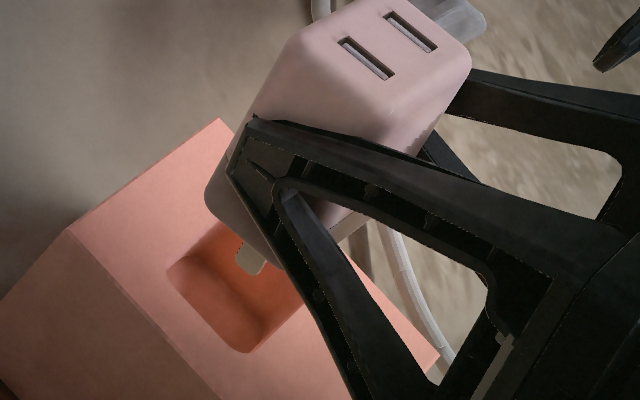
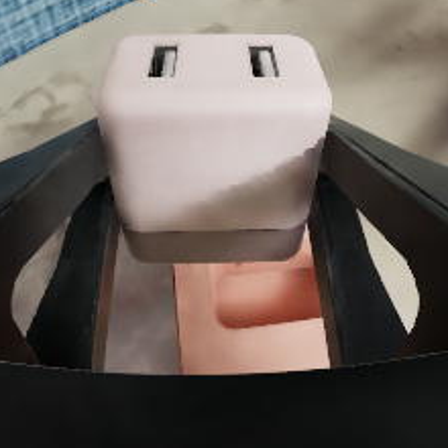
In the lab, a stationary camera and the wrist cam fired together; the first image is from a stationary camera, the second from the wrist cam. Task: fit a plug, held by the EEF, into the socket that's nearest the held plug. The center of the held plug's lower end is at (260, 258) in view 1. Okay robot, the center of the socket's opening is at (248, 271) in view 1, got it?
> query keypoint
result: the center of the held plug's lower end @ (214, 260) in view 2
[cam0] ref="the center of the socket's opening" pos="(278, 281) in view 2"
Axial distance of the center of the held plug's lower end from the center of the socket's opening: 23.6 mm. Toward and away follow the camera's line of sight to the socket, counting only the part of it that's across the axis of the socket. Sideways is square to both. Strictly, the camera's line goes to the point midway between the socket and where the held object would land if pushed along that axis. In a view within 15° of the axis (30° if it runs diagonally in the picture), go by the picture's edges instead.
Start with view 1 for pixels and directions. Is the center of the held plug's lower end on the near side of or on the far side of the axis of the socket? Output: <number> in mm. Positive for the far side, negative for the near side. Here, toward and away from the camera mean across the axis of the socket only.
-20.2
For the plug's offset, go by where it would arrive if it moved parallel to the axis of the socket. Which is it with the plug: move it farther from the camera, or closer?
Move it farther from the camera, 20.2 mm.
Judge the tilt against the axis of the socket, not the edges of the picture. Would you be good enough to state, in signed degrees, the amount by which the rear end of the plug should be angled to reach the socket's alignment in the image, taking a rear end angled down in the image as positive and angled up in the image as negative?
+12°
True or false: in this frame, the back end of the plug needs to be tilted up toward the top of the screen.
False
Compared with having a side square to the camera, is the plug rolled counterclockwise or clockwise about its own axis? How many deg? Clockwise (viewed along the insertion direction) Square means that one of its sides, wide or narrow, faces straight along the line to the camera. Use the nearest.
15 degrees clockwise
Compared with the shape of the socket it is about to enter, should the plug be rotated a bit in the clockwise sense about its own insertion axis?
No
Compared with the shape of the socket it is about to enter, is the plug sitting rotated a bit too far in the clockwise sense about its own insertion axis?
Yes
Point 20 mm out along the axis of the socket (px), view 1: (295, 225)
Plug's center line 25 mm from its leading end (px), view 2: (213, 199)
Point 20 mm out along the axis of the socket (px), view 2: (285, 257)
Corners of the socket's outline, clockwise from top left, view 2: (207, 248), (332, 234), (351, 312), (216, 331)
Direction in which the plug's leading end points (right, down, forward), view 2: [-0.06, 0.75, 0.65]
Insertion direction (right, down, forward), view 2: [-0.05, 0.60, 0.80]
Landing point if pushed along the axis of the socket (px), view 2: (216, 288)
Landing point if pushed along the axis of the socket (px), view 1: (203, 312)
